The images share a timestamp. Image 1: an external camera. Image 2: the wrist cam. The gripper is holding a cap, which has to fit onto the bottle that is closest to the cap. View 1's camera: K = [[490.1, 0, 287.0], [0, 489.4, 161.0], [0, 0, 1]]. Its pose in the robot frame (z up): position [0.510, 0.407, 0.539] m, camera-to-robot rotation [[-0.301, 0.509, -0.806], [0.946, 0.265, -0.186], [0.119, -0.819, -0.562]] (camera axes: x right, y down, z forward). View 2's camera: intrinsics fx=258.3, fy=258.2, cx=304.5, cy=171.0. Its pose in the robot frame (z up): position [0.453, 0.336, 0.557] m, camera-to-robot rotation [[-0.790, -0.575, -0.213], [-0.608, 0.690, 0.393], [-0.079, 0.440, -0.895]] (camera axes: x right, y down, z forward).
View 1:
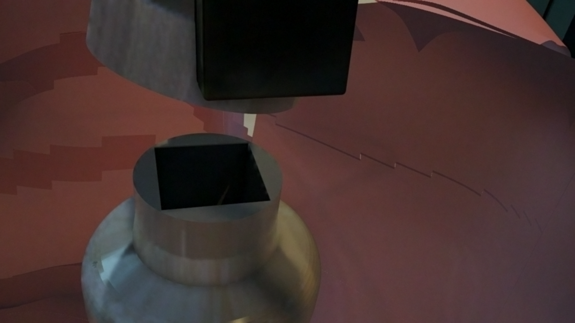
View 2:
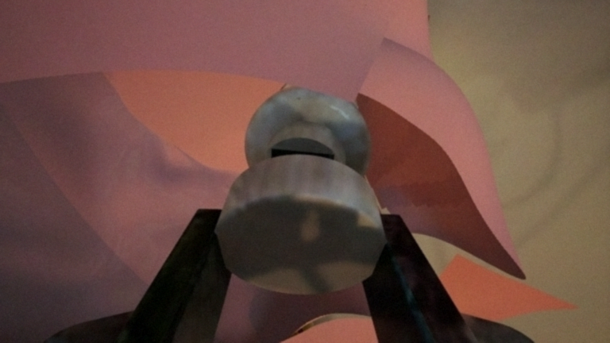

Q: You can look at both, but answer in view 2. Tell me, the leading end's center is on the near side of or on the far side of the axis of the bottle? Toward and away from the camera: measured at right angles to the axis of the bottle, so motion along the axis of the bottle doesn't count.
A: Near side
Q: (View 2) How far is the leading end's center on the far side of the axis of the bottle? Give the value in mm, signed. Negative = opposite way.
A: -2.4
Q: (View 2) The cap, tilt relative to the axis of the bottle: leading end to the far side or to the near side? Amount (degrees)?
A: Near side, 13°
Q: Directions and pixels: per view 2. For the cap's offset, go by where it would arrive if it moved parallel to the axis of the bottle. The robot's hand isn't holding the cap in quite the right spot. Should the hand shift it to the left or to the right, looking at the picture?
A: It should shift it to the left.
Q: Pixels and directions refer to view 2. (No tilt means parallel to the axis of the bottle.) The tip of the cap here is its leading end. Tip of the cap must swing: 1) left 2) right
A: 2
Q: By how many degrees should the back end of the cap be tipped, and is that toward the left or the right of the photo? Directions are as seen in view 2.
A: 5°, toward the left.
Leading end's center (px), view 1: (199, 63)
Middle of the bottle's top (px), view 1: (209, 171)
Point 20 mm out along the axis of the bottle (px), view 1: (212, 84)
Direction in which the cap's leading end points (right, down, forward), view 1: [-0.32, 0.84, 0.43]
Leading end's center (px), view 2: (301, 214)
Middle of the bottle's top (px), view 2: (300, 179)
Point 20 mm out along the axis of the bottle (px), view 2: (294, 213)
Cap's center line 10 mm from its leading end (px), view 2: (299, 247)
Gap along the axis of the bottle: 23.1 mm
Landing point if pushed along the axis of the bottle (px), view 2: (307, 174)
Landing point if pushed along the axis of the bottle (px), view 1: (197, 166)
